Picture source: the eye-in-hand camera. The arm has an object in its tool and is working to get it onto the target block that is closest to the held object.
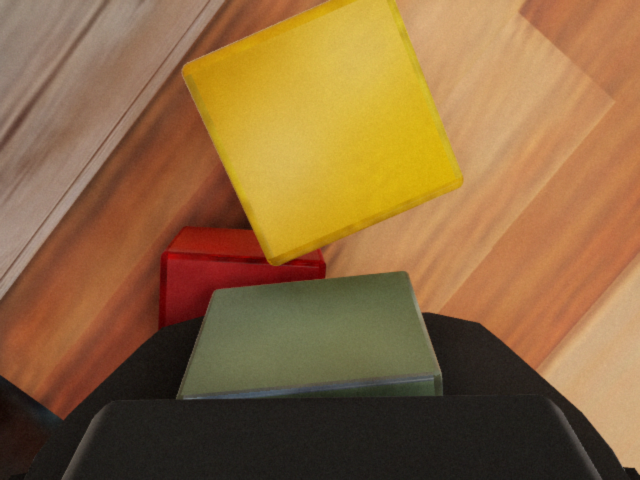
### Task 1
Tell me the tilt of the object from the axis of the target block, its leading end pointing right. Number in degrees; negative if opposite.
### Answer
4
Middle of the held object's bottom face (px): (320, 363)

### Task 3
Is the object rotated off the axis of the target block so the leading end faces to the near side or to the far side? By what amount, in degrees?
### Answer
10° to the near side

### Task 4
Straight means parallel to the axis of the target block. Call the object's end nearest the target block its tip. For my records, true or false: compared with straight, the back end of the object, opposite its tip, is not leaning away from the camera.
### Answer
False
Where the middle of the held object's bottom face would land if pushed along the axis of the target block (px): (313, 324)
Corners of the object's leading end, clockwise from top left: (212, 288), (409, 268), (419, 432), (241, 448)
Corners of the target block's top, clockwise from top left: (159, 251), (327, 261), (315, 413), (154, 406)

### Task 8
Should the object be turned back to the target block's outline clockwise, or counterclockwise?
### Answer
clockwise

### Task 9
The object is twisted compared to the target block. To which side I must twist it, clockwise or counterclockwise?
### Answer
Clockwise

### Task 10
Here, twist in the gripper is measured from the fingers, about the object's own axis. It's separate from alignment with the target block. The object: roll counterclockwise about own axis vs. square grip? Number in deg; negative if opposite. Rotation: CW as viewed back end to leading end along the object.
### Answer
6

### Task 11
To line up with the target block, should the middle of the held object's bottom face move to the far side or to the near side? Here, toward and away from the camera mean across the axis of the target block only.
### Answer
Far side
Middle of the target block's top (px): (239, 334)
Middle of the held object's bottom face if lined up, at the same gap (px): (233, 376)

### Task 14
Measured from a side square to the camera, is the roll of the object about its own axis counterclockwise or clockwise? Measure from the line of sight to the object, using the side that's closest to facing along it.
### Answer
Counterclockwise
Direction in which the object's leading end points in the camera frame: [0.00, -0.36, 0.93]
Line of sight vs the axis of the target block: 19°
